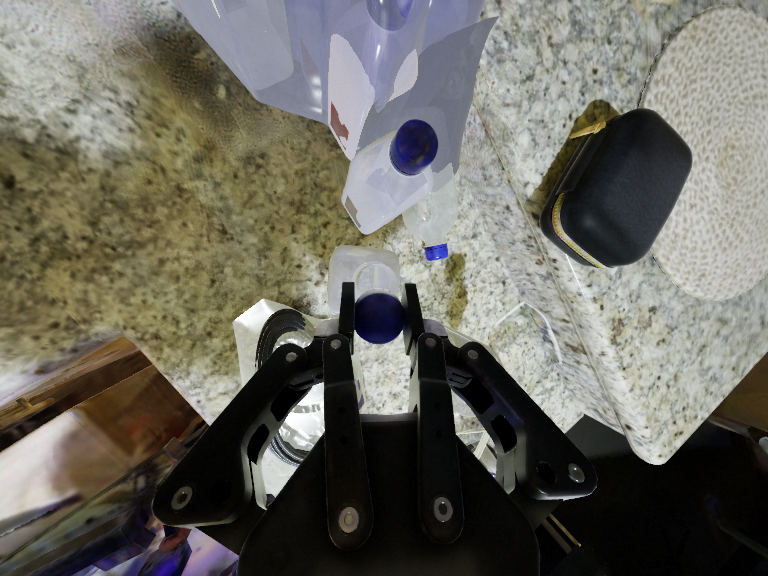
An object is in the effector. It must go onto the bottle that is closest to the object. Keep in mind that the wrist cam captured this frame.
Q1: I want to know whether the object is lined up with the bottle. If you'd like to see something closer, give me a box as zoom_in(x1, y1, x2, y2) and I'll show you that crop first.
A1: zoom_in(290, 250, 450, 410)
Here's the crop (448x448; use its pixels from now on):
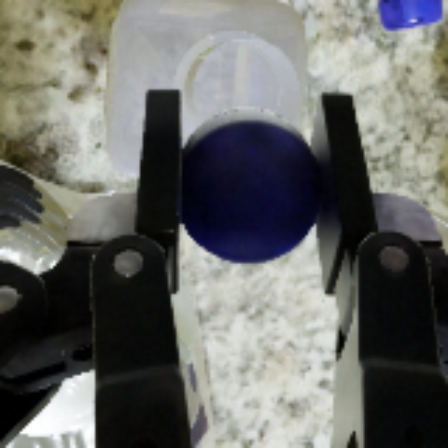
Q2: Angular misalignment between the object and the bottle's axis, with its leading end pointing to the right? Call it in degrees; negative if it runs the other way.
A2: +9.7
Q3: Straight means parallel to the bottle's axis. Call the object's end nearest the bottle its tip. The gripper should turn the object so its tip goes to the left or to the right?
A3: So the tip goes to the left.
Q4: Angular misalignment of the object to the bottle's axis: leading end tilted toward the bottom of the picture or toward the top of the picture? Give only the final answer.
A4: Up
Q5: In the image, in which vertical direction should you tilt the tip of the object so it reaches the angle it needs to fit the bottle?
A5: Down
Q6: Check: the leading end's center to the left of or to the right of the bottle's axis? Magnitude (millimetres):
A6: 2.5 mm left
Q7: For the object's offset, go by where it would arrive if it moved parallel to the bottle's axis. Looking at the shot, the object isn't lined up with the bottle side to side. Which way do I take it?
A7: Right
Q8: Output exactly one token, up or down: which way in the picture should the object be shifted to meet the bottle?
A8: up
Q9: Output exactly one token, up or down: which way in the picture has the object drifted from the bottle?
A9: down
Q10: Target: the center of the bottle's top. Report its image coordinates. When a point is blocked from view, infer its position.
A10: (247, 93)
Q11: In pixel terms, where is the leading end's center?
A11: (245, 173)
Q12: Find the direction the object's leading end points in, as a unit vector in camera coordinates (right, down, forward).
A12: [-0.08, -0.17, 0.98]
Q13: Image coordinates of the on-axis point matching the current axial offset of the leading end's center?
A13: (256, 95)
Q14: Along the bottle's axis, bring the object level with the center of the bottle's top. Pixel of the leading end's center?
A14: (237, 167)
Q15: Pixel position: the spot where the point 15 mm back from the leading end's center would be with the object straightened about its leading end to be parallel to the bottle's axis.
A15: (261, 186)
